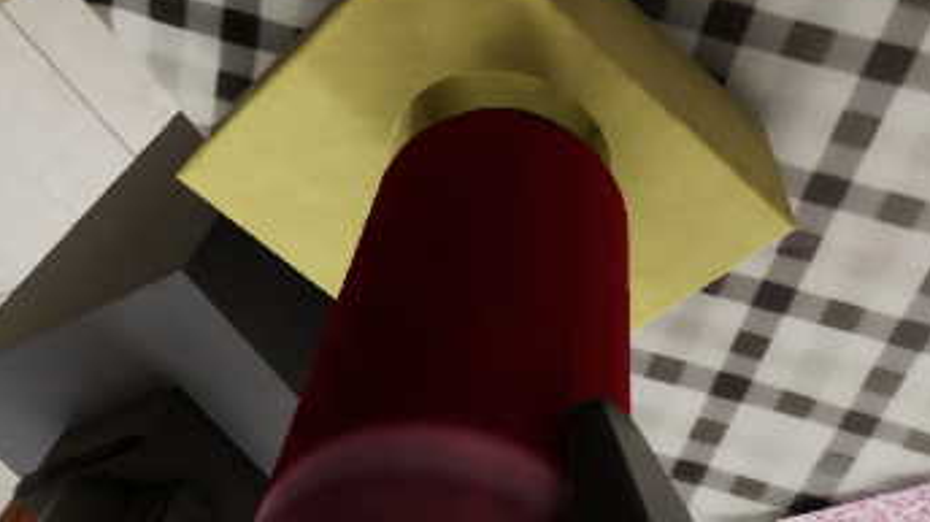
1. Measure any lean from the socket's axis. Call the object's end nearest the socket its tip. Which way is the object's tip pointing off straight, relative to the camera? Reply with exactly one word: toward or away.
away
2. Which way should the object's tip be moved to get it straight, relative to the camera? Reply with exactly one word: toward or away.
toward
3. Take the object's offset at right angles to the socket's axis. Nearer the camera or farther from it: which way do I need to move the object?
Farther from it.
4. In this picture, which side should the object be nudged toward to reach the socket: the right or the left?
It should be nudged toward the left.
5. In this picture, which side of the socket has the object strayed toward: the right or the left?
It has strayed toward the right.
